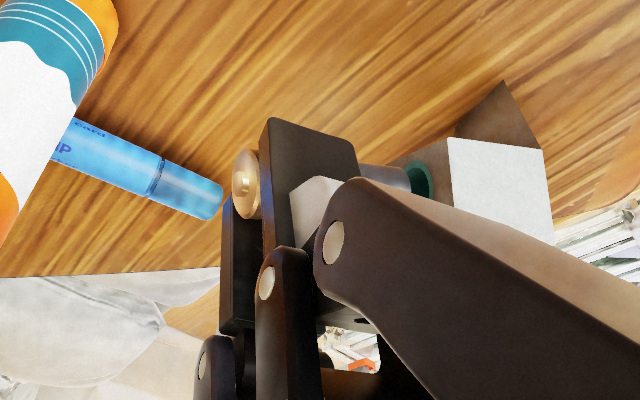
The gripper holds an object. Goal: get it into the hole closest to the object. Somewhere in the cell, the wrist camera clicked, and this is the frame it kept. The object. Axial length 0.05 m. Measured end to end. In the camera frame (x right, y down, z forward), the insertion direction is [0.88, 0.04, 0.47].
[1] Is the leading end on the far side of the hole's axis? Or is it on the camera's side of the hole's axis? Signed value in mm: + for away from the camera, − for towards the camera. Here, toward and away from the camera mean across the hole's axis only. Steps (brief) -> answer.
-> Leading end at x=396, y=195, hole at x=413, y=196
Gap along the axis ≈ 6.4 mm
Pushed straight in, it lands at x=414, y=196
Its miss has a component of 0.8 px towards the camera
Scale that way ≈ 2.22 px/mm
Offset = 0.8 / 2.22 = 0.4 mm
=> -0.4

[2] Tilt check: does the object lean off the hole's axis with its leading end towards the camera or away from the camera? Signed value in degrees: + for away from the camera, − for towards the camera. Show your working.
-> If it were straight, the object would be seen about 53° from end-on
It's seen about 45° from end-on
Its back end leans 53 - 45 = 8° towards the camera, so its leading end points away from the camera
=> 8

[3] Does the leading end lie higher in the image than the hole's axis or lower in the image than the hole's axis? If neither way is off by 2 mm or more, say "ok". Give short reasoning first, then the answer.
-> Leading end at x=396, y=195, hole at x=413, y=196
Gap along the axis ≈ 6.4 mm
Pushed straight in, it lands at x=414, y=196
Its miss has a component of 0.0 px down in the image
Scale that way ≈ 3.44 px/mm
Offset = 0.0 / 3.44 = 0.0 mm
=> ok

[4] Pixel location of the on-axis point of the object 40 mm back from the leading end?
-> x=274, y=187
